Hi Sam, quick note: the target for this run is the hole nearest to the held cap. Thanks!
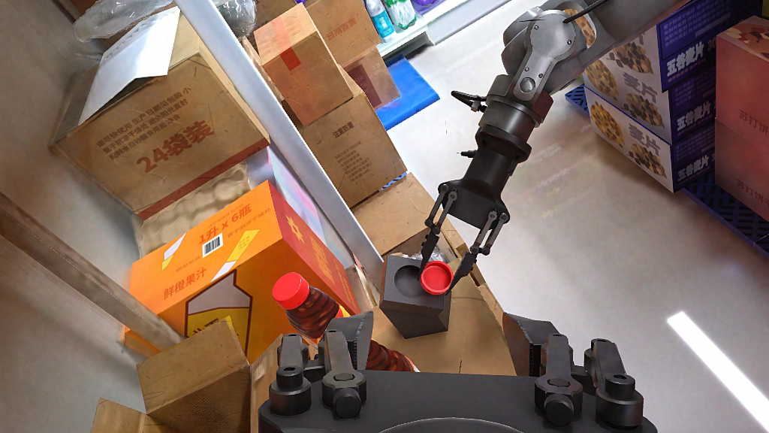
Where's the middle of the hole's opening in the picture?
(411,281)
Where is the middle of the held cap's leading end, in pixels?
(435,279)
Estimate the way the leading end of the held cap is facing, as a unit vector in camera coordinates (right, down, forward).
[-0.05, 0.34, 0.94]
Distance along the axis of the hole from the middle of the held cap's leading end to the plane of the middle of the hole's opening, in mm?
Can't tell exactly at this size: probably 4 to 72 mm. A closer look would settle it.
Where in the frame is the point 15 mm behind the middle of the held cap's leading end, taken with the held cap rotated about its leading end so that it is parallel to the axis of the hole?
(438,275)
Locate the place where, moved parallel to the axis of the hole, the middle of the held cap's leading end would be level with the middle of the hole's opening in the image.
(431,284)
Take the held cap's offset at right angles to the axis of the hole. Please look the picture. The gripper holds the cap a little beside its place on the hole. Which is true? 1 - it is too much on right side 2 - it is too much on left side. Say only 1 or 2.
1
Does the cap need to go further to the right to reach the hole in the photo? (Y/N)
N
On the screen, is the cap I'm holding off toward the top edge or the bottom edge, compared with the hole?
bottom
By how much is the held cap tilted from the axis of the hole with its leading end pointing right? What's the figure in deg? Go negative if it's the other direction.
+8
